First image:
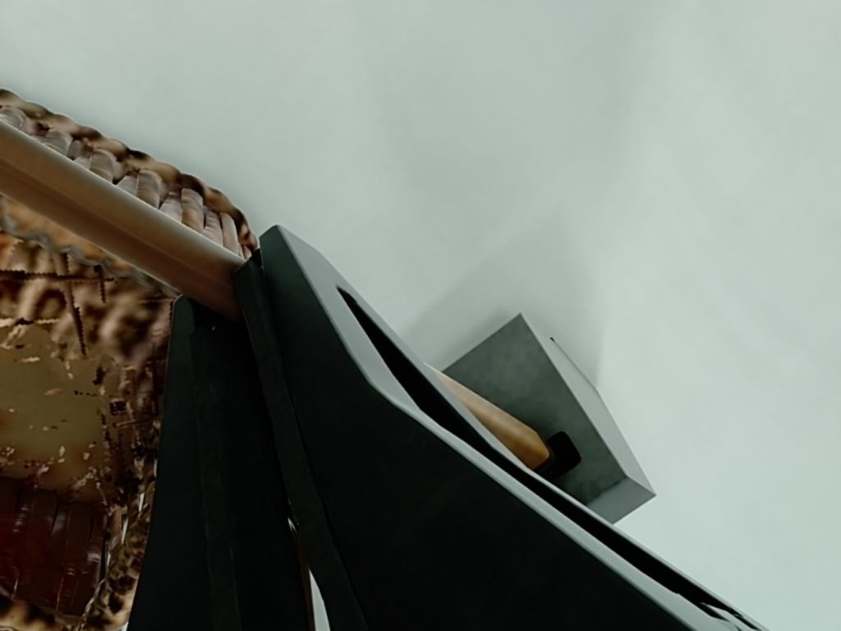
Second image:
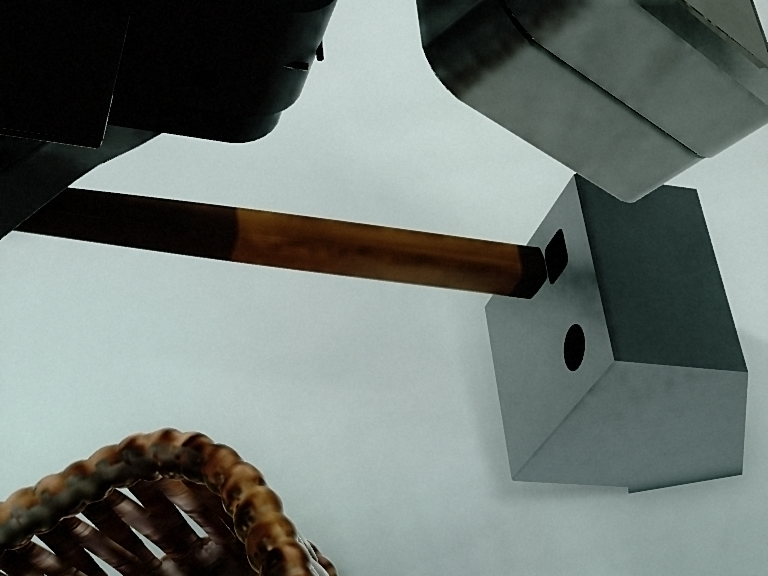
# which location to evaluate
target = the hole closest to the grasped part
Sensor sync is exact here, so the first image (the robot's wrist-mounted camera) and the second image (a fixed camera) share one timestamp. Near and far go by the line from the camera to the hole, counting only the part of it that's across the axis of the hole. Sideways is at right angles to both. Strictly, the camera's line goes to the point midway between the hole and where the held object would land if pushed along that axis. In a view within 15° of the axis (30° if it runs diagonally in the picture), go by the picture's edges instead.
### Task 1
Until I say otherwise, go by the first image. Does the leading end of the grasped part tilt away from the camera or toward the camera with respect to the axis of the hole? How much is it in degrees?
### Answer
away, 1 deg

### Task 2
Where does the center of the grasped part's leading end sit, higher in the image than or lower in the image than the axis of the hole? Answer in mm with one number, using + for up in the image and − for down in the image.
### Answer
-2.6

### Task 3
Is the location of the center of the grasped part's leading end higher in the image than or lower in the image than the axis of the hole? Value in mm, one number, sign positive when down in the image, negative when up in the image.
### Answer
2.6

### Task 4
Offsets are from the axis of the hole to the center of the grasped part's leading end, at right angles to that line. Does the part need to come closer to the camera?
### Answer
Yes.

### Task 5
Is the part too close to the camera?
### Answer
No.

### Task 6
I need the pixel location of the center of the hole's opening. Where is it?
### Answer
(557, 455)

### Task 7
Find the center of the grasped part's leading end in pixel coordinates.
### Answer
(535, 456)

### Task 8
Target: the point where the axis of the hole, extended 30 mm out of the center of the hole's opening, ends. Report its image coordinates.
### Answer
(504, 423)

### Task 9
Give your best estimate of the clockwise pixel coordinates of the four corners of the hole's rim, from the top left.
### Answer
(532, 450), (563, 428), (583, 460), (551, 482)

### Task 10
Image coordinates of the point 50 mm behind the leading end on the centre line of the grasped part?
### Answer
(436, 401)

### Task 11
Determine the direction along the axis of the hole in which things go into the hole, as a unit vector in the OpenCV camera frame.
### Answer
[0.45, 0.32, 0.84]

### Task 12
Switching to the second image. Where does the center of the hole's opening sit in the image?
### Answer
(556, 256)

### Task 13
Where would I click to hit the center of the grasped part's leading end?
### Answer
(539, 273)

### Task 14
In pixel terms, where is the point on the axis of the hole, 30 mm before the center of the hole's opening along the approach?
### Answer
(399, 238)

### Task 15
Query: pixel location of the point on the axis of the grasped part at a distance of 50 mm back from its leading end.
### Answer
(268, 238)

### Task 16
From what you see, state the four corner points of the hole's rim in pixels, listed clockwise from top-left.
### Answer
(561, 224), (569, 262), (550, 287), (543, 250)

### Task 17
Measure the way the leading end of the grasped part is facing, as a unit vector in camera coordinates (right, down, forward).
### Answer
[0.94, 0.11, 0.31]

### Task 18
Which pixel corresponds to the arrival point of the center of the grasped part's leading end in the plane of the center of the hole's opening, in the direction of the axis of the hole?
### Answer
(556, 275)

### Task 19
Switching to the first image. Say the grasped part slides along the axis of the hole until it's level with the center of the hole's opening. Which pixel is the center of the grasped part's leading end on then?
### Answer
(541, 460)
